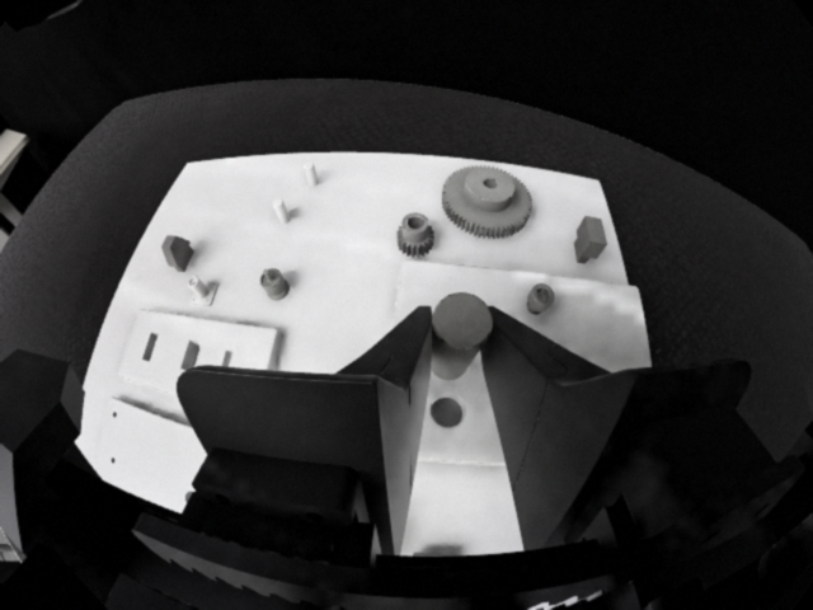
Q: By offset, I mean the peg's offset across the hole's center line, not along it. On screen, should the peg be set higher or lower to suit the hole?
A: lower

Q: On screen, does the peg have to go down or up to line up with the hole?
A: Down

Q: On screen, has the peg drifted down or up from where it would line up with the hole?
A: Up

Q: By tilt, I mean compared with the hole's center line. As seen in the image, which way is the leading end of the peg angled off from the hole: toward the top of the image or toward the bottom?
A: top

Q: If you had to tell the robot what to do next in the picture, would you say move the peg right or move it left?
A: I'd say move it right.

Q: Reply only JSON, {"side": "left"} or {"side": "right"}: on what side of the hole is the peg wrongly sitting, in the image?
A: {"side": "left"}
